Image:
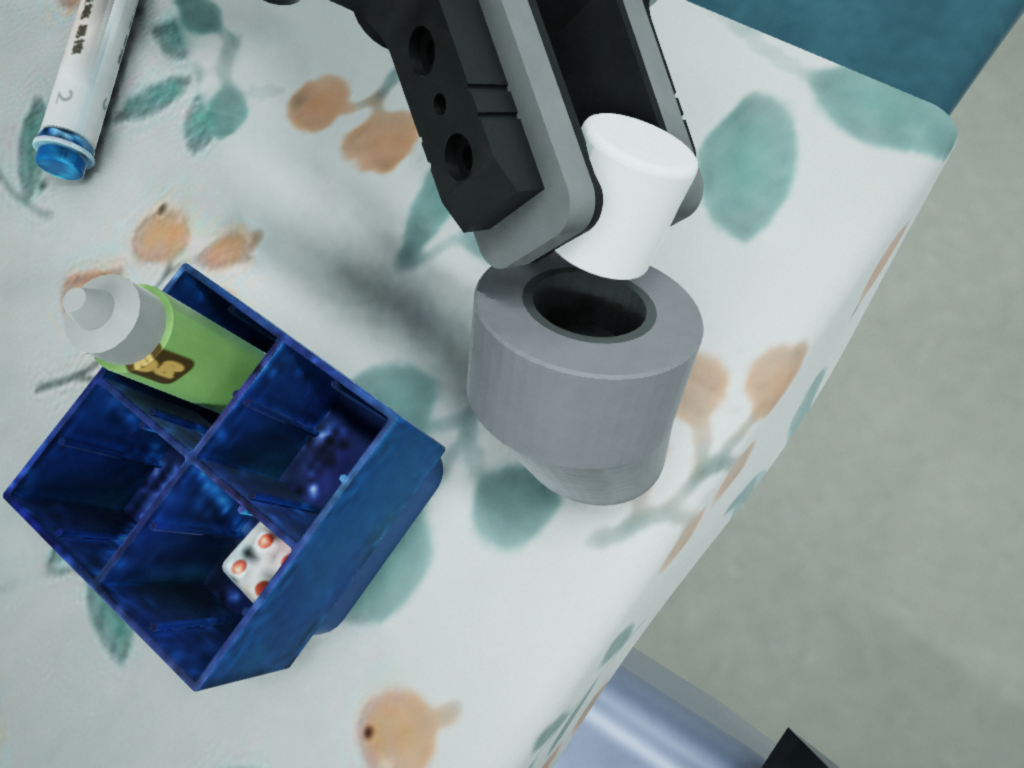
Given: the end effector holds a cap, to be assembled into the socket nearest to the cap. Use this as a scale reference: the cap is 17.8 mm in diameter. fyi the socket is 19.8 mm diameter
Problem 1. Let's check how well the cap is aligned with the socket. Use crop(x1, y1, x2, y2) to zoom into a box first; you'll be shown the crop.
crop(450, 90, 780, 420)
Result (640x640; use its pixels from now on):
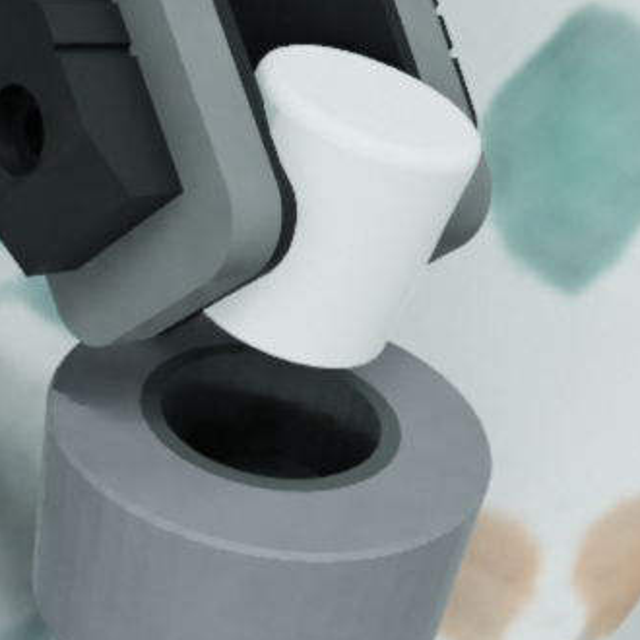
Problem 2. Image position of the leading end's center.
(283, 304)
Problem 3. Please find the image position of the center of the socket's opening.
(270, 412)
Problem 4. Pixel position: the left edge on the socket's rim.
(161, 390)
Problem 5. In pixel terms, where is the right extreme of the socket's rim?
(381, 434)
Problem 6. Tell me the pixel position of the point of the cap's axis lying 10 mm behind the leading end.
(331, 197)
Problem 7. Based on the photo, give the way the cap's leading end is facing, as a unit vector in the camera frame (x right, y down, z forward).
[-0.29, 0.71, 0.64]
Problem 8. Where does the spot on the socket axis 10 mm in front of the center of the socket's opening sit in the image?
(291, 312)
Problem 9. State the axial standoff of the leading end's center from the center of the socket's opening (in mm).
11
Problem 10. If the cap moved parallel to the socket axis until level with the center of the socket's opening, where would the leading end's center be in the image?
(259, 420)
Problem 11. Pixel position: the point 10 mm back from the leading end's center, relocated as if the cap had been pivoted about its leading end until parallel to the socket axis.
(306, 190)
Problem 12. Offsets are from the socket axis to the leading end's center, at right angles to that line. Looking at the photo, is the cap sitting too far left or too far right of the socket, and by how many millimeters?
Too far left, 1 mm
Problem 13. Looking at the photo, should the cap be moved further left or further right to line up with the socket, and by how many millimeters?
Further right, 1 mm
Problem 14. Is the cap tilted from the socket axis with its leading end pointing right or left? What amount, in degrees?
11.1 deg left
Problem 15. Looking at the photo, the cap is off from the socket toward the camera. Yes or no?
Yes
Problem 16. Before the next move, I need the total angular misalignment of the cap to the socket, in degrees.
11.1
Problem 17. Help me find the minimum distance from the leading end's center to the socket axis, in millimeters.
2
